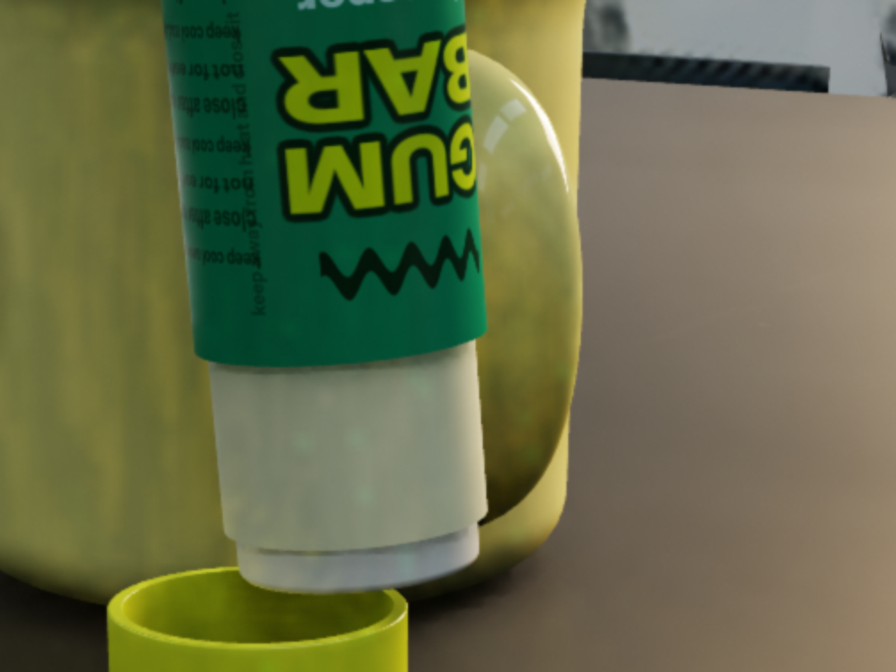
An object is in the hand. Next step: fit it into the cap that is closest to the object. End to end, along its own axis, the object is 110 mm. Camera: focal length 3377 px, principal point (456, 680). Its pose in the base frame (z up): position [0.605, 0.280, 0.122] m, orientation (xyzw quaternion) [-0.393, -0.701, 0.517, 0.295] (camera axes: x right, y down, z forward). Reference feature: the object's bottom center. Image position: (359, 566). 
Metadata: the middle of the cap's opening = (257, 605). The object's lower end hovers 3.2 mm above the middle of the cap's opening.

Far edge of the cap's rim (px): (259, 569)
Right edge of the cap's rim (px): (394, 604)
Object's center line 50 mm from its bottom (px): (318, 74)
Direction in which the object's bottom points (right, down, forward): [0.07, 0.96, 0.27]
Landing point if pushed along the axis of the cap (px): (359, 596)
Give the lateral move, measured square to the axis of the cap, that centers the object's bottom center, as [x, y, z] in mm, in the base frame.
[8.3, -7.0, 0.0]
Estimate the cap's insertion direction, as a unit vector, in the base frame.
[0.00, 0.00, -1.00]
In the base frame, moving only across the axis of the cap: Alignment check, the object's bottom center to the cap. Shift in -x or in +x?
+x
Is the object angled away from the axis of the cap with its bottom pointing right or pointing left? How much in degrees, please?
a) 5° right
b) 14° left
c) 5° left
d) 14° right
a
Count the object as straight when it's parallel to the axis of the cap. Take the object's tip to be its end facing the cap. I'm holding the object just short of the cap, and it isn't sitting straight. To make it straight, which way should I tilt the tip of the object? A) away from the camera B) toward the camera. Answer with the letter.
A
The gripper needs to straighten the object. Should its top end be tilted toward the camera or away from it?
toward
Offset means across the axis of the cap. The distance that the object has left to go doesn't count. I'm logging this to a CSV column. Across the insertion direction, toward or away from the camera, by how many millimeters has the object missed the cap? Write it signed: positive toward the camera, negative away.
-3.1
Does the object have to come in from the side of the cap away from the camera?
Yes
